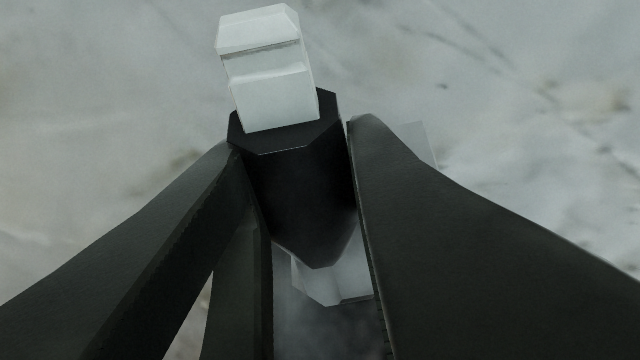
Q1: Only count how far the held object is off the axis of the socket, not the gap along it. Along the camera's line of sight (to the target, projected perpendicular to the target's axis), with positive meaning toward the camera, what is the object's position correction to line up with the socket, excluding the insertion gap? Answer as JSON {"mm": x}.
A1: {"mm": 2.2}
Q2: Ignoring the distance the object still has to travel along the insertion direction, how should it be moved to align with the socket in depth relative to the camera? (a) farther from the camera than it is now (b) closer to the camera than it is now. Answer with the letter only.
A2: b
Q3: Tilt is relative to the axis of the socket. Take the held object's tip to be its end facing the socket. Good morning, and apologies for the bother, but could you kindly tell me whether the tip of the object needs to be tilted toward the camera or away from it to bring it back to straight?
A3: Away
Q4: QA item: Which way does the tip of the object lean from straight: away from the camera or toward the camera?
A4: The tip leans 3° toward the camera.
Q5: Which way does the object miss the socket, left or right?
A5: left
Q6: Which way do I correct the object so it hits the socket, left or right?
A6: right
